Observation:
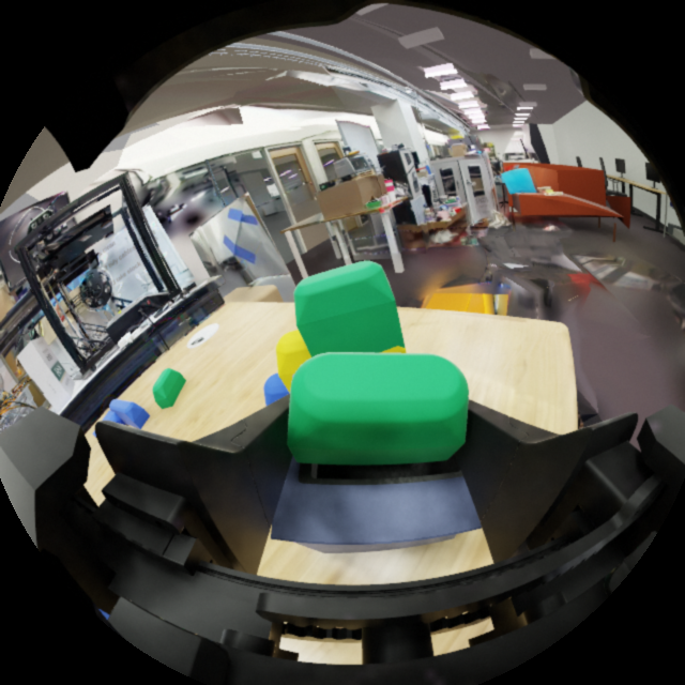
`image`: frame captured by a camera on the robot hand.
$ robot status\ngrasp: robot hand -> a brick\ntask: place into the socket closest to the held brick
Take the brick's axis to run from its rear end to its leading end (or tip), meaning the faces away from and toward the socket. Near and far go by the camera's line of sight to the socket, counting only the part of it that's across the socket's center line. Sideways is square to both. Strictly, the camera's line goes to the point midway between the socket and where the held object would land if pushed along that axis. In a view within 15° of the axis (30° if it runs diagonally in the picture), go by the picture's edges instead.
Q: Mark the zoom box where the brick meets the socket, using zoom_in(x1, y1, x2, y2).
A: zoom_in(250, 310, 540, 600)
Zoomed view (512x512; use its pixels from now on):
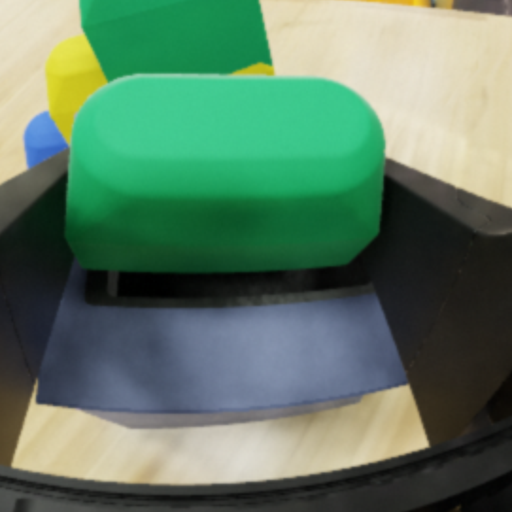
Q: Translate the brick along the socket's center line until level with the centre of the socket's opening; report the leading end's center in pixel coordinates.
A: (215, 217)
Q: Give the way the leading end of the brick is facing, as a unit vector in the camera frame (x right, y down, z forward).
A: [0.01, 0.70, 0.72]
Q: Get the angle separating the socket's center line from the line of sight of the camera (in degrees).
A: 24 degrees
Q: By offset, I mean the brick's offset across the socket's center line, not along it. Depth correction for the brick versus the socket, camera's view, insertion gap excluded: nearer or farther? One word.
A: nearer
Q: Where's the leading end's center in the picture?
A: (216, 211)
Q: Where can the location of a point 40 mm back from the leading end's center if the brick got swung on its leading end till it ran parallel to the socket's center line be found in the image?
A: (239, 112)
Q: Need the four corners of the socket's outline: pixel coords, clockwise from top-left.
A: (115, 177), (349, 174), (373, 283), (106, 295)
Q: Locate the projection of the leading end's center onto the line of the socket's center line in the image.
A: (244, 228)
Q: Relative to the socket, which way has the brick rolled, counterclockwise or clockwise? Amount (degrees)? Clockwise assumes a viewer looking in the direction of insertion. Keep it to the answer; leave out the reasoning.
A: clockwise, 1 degree
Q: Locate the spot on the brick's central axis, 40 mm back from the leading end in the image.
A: (238, 115)
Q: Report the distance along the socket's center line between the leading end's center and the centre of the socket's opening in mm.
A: 3.6 mm
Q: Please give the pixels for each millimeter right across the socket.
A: 4.0
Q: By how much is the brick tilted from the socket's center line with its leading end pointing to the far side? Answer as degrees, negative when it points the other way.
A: 1
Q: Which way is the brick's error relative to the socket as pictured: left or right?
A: Left
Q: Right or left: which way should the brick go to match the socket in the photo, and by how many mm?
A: Right, 7.9 mm
